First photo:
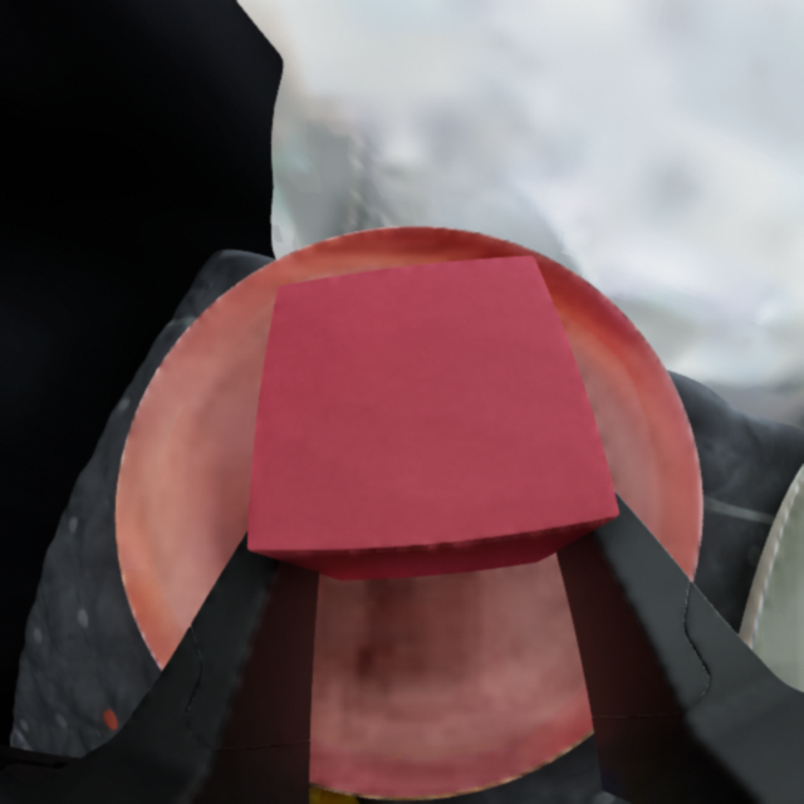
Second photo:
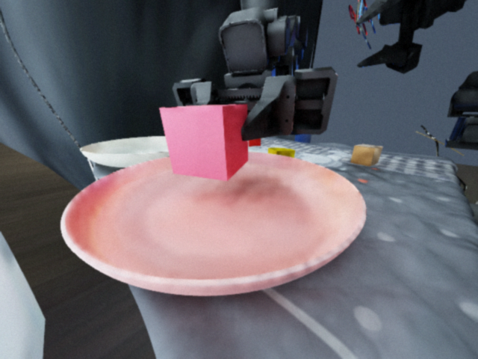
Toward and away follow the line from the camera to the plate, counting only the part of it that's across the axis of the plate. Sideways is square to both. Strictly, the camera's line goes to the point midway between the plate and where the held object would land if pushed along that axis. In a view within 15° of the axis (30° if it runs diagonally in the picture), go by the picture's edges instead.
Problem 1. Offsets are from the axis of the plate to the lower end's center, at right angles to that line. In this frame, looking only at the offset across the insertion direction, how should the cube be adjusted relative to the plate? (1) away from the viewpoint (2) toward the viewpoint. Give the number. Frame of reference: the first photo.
1

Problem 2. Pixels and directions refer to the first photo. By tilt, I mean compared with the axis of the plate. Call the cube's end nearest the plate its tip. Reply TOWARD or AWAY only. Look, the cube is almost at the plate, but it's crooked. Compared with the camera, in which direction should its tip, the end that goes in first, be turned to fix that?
AWAY

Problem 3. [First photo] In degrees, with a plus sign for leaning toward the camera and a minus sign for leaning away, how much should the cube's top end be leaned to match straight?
+4°

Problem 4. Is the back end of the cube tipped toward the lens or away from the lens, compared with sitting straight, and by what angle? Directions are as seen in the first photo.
Away from the lens, 4°

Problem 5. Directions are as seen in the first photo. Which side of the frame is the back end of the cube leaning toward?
Right

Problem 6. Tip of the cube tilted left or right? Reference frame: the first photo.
Left

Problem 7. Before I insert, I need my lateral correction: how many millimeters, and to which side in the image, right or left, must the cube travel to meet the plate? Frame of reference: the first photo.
10.8 mm, left

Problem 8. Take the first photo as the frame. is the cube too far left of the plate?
no
